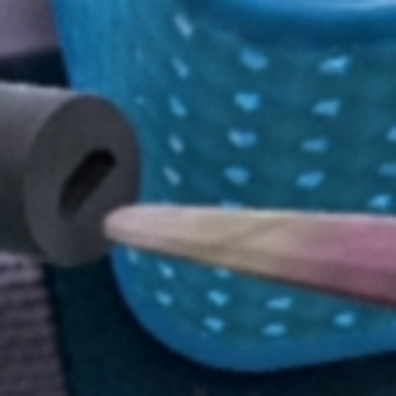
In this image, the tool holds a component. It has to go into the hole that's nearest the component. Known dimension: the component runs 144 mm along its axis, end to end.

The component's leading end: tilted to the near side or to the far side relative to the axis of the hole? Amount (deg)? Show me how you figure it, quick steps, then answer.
Leading end at x=108, y=220
20 mm back along its center line: x=305, y=248
If it were straight, that would be at x=307, y=255
The difference has a component of 3.5 px to the near side
At about 8.0 px/mm, that's 3.5 / 8.0 = 0.4 mm
Its back end leans asin(0.4 / 20) = 1° that way, so its leading end points to the far side
=> 1 degree to the far side

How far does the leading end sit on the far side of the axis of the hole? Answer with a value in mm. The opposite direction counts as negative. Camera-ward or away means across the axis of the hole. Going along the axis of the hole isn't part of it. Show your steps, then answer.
Leading end at x=108, y=220, hole at x=84, y=180
Gap along the axis ≈ 2.7 mm
Pushed straight in, it lands at x=84, y=215
Its miss has a component of 6.5 px to the far side
Scale that way ≈ 8.28 px/mm
Offset = 6.5 / 8.28 = 0.8 mm
=> 0.8

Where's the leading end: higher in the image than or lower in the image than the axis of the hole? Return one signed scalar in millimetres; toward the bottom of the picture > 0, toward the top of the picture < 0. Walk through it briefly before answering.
Leading end at x=108, y=220, hole at x=84, y=180
Gap along the axis ≈ 2.7 mm
Pushed straight in, it lands at x=84, y=215
Its miss has a component of 34.6 px toward the bottom of the picture
Scale that way ≈ 12.15 px/mm
Offset = 34.6 / 12.15 = 2.8 mm
=> 2.8

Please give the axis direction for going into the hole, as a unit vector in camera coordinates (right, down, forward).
[-0.71, -0.13, 0.69]

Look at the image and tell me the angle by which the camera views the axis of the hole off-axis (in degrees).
47

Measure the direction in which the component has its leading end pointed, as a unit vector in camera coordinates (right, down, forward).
[-0.70, -0.10, 0.71]
